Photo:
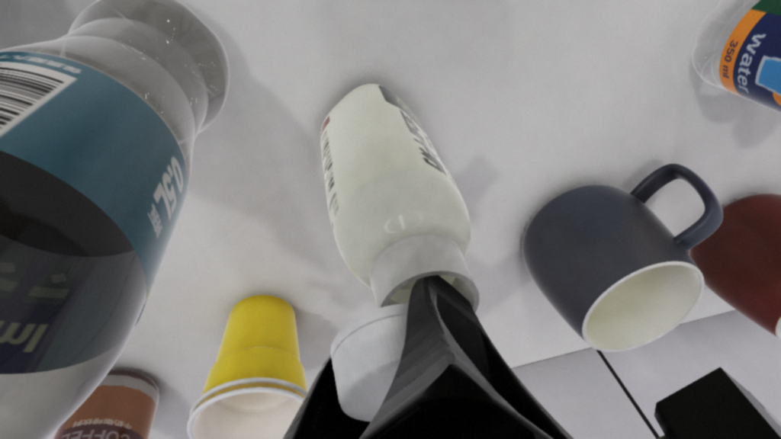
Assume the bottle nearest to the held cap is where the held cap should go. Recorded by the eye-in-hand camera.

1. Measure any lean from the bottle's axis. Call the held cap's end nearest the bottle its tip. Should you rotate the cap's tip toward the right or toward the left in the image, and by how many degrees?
Toward the right, 2°

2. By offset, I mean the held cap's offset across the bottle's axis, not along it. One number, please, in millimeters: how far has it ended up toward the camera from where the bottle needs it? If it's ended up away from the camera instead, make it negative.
-6.8 mm

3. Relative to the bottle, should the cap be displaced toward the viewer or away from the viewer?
Toward the viewer

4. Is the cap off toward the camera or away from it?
away

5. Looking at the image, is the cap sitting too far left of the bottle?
Yes

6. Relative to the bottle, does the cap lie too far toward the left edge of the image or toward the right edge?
It lies too far toward the left edge.

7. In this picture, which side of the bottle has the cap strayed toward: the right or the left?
It has strayed toward the left.

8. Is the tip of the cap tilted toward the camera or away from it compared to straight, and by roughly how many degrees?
Toward the camera, 6°

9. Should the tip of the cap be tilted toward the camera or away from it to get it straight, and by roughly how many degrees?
Away from the camera, 6°

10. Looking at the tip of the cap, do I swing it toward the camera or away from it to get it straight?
Away
